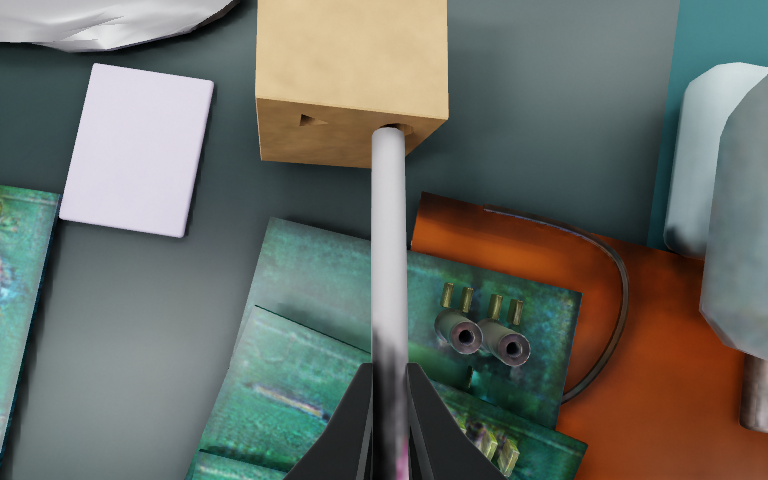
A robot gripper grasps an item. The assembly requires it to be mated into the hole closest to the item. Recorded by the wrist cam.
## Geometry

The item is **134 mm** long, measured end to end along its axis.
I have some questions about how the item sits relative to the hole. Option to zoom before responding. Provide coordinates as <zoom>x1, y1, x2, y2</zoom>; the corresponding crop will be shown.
<zoom>300, 90, 470, 260</zoom>
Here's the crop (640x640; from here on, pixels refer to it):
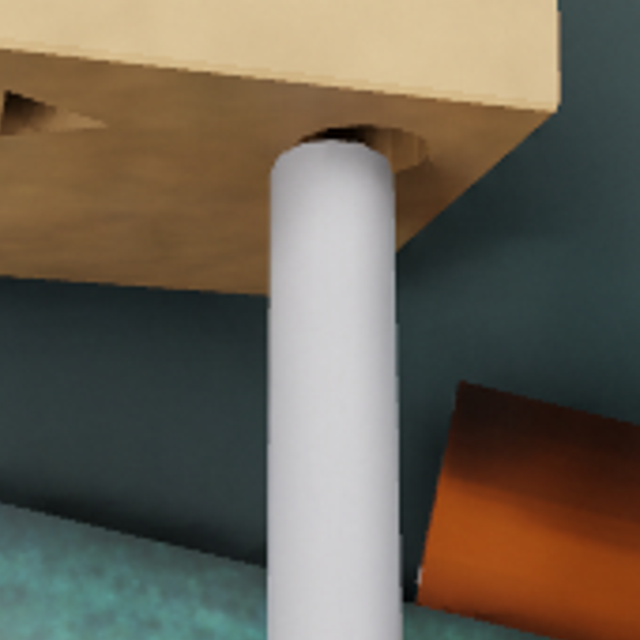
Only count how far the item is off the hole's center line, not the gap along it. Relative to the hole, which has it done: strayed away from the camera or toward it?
toward
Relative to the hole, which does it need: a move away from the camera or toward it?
away
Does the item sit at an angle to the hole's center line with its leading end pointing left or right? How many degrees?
0°
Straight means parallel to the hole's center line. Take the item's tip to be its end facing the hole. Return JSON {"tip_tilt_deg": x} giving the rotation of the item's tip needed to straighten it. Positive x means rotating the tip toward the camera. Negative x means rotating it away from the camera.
{"tip_tilt_deg": 9}
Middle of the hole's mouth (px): [361, 151]
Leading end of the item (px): [331, 166]
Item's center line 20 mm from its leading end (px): [333, 399]
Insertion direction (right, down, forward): [0.00, -1.00, 0.09]
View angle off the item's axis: 62°
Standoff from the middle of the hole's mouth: 0.0019 m
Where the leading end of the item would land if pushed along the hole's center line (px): [331, 143]
